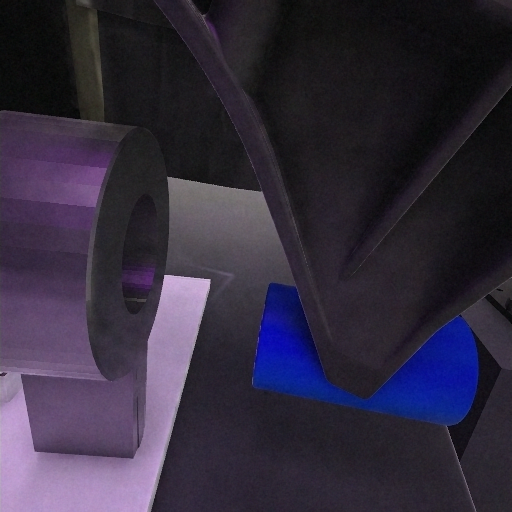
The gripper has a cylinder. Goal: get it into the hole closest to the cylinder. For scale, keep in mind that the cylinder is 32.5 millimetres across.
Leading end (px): x=259, y=332
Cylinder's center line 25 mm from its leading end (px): x=338, y=347
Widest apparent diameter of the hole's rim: 122 px
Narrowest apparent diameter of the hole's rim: 34 px
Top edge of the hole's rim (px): x=151, y=196
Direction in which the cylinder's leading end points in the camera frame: [-0.98, -0.16, 0.09]
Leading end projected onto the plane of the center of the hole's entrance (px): x=143, y=322
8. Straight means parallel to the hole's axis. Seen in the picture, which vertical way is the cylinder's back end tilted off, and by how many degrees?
Down, 4°
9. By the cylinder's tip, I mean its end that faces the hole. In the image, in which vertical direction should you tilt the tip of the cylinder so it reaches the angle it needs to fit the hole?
Down
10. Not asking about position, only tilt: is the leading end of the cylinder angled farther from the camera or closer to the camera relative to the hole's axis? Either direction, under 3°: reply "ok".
Farther
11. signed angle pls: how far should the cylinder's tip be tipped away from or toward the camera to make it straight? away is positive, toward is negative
-8°
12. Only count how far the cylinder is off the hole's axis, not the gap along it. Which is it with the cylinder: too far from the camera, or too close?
Too far from the camera, 12 mm.
